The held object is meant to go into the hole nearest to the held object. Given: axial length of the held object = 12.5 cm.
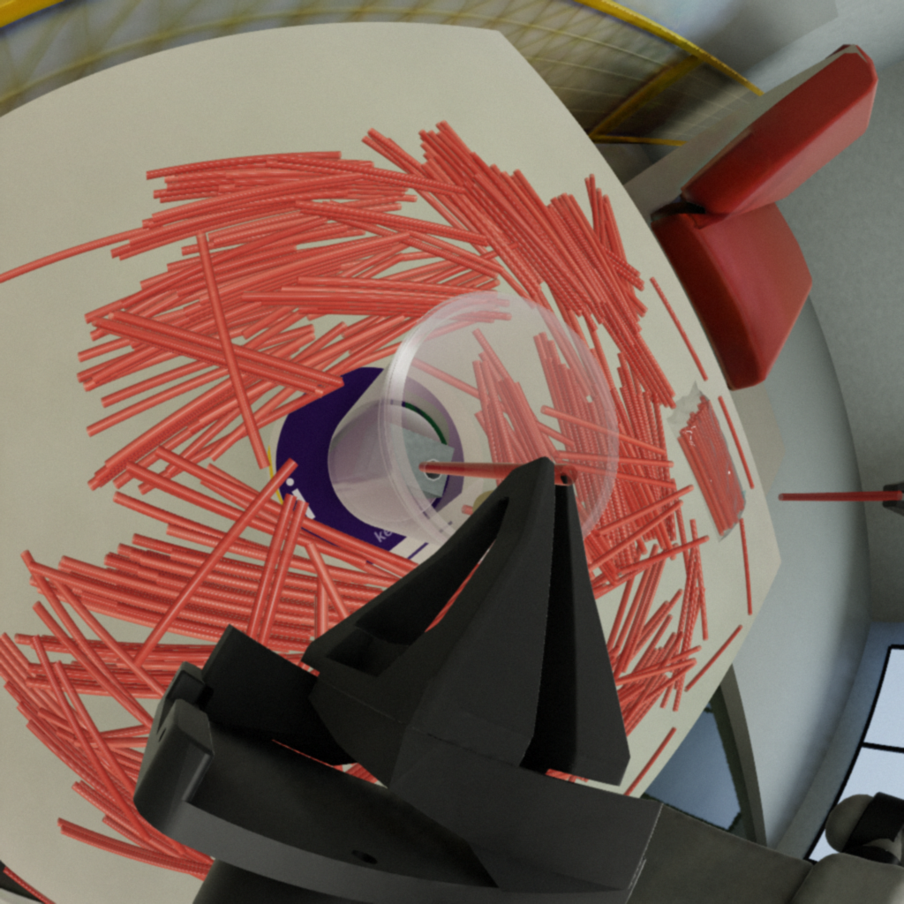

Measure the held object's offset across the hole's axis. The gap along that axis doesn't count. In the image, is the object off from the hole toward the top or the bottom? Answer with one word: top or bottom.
top
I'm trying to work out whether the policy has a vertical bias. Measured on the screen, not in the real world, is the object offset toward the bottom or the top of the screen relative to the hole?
Top
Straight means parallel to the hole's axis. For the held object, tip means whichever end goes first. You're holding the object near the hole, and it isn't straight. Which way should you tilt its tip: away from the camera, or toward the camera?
toward
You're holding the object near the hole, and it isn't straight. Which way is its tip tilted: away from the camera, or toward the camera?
away
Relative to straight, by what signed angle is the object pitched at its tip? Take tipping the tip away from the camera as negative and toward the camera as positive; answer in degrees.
-8°
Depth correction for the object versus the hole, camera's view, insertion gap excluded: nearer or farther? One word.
farther
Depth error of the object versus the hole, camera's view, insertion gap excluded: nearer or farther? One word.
nearer
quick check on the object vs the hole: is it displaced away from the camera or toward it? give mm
toward the camera, 6 mm
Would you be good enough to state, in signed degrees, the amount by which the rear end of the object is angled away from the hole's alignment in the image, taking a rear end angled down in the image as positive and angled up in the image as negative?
+5°
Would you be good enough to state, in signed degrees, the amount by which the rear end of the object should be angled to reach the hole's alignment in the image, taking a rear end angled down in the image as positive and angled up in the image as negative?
-5°
